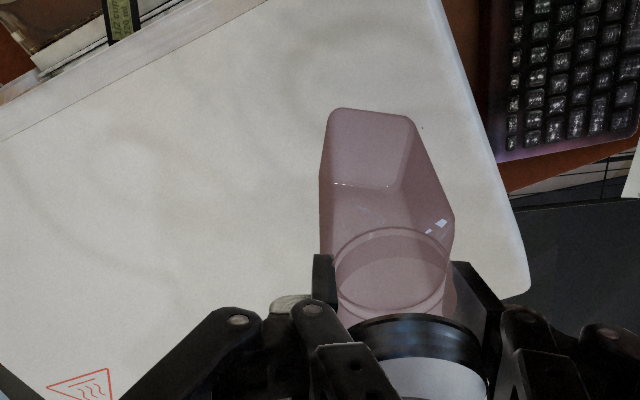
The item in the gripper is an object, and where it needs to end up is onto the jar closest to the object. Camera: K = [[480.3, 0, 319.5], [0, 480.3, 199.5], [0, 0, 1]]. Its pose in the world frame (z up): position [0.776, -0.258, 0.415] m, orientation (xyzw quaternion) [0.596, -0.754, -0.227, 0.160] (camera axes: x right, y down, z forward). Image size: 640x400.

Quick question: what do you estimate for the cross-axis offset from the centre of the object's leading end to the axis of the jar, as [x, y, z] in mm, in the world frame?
[7.8, -0.5, 0.0]

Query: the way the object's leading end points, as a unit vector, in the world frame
[0.16, -0.04, -0.99]

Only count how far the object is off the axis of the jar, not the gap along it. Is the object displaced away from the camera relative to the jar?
Yes

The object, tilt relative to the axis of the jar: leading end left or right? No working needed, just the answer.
Right

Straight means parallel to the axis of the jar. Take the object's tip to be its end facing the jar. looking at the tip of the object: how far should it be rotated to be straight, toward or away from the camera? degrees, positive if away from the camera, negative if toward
+9.5°

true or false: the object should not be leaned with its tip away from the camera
false
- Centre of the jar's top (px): (396, 305)
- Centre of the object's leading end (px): (403, 356)
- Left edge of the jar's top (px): (335, 312)
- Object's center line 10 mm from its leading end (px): (406, 389)
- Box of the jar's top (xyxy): [335, 257, 456, 346]
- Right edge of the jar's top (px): (458, 297)
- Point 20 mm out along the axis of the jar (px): (403, 357)
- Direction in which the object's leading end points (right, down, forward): [0.03, -0.67, 0.74]
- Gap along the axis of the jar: 13.2 mm
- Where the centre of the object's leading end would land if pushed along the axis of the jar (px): (398, 322)
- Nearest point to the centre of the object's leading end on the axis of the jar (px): (400, 338)
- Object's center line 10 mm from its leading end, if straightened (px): (407, 386)
